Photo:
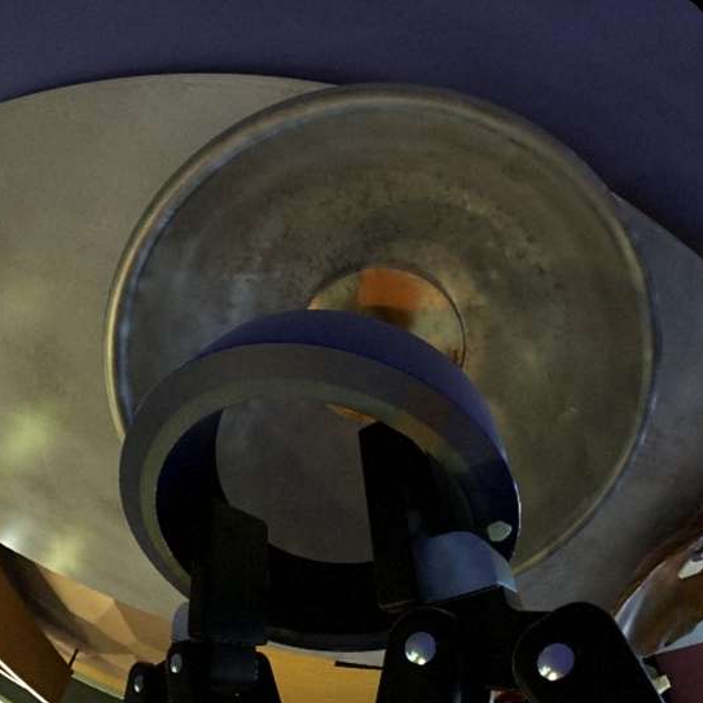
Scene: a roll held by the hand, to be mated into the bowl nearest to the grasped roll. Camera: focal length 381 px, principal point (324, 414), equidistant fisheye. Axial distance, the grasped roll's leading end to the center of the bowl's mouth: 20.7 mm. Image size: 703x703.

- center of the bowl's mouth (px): (396, 428)
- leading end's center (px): (326, 489)
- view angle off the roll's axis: 39°
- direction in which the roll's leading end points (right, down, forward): [0.15, -0.44, 0.88]
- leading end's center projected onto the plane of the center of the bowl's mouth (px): (331, 448)
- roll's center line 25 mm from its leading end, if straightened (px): (316, 559)
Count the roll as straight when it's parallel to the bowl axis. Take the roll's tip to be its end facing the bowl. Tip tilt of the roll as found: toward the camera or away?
As found, the tip is tilted 2° away from the camera.
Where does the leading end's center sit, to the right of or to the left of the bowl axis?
left
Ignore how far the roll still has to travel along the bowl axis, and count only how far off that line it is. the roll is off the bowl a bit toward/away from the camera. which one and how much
away, 7.4 mm
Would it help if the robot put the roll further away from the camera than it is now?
No
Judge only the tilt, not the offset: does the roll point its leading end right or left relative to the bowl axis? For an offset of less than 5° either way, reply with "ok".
ok
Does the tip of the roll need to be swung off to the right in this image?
No.
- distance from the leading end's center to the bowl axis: 21.5 mm
